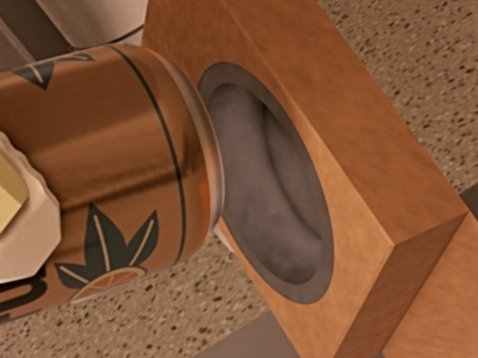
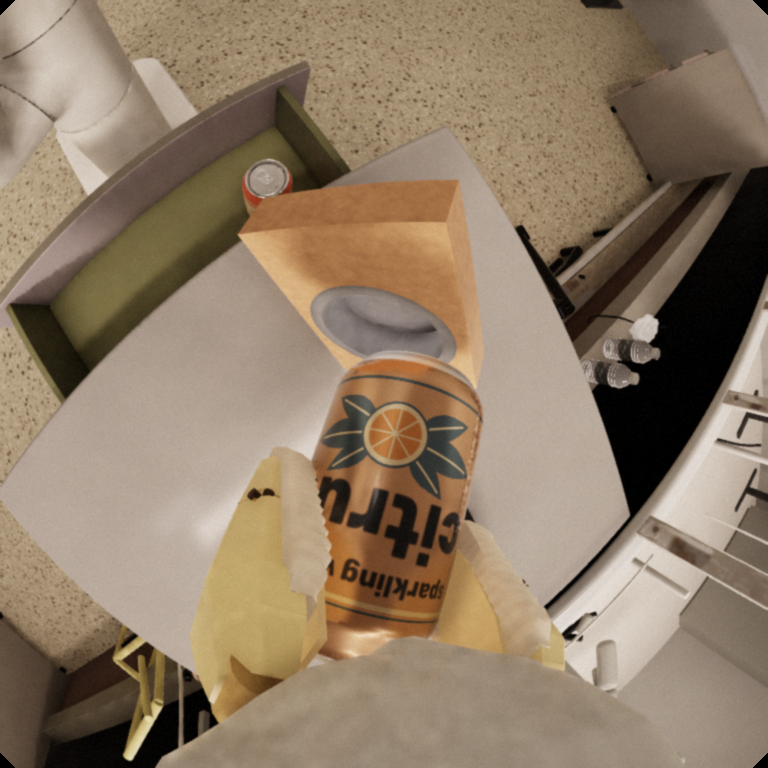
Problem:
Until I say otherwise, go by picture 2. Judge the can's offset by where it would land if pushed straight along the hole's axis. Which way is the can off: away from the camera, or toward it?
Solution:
toward

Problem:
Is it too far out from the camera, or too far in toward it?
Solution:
Too far in toward the camera, 18.9 mm.

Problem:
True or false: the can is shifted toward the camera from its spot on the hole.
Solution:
True

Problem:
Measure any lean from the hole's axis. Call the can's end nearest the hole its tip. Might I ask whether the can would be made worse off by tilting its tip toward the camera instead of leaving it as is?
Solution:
No

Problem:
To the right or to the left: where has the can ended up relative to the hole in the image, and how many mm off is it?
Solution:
To the right, 23.3 mm

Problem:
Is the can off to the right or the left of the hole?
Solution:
It's off to the right.

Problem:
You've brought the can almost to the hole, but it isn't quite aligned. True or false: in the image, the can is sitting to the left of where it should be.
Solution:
False
